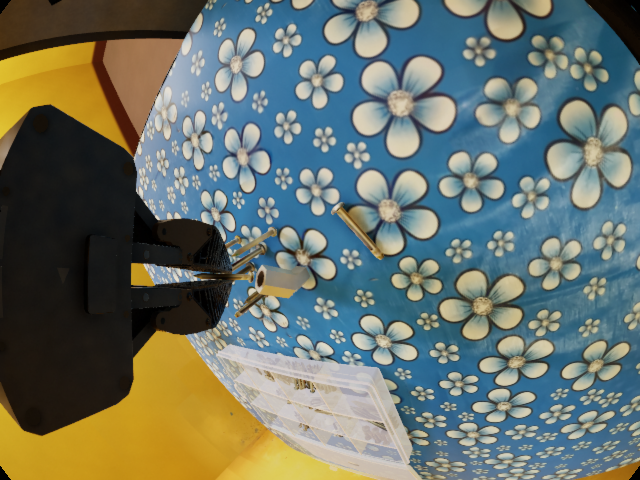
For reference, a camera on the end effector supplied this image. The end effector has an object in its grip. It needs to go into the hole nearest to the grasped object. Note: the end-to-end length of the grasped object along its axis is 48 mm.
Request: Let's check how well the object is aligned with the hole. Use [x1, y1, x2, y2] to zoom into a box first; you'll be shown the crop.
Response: [190, 240, 290, 340]
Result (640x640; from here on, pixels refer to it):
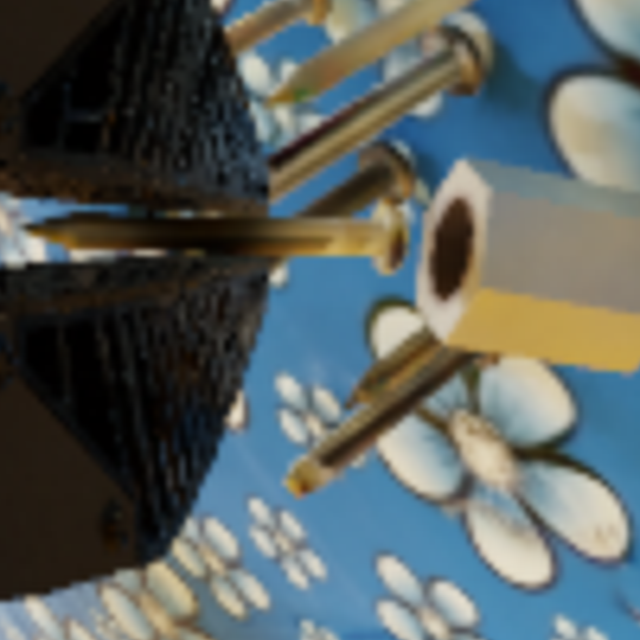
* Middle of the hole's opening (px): (451, 249)
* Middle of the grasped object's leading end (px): (403, 238)
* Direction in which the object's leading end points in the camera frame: [0.83, 0.07, 0.55]
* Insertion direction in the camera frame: [0.81, 0.23, 0.54]
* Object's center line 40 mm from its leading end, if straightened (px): (93, 175)
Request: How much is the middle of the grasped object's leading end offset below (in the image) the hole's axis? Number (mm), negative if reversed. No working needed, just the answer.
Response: 0
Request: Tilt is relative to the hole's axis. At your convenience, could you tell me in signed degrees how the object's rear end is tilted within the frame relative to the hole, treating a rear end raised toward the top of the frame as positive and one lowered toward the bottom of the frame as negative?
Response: -9°
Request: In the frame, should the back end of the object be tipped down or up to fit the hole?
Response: up
